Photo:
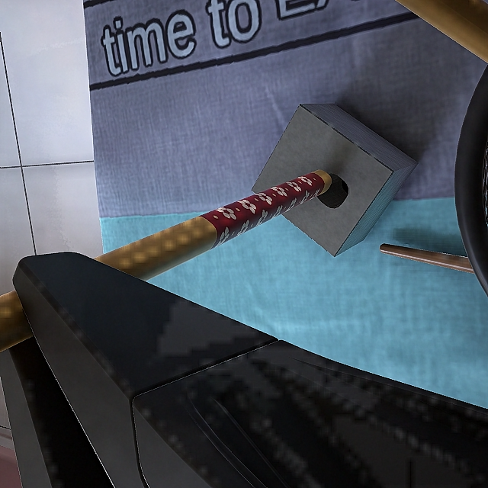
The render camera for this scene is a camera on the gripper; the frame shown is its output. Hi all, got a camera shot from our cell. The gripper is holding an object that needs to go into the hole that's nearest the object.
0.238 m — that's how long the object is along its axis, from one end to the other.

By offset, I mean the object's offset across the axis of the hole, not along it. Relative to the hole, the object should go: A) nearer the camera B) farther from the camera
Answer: A

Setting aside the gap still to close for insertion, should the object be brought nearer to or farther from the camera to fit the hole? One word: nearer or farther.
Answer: nearer

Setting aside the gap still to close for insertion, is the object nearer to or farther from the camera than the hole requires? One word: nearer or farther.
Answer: farther

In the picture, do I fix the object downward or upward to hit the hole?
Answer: Fix it downward in the picture.

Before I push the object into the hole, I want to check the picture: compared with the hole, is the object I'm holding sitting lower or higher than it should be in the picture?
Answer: higher

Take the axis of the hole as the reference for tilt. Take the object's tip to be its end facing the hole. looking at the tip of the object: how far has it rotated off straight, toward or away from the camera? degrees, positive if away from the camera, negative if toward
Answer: +4.1°

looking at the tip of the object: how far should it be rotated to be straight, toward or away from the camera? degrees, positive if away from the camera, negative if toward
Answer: -4.1°

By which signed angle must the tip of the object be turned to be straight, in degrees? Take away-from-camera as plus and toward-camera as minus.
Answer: -4.1°

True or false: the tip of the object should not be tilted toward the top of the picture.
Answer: True
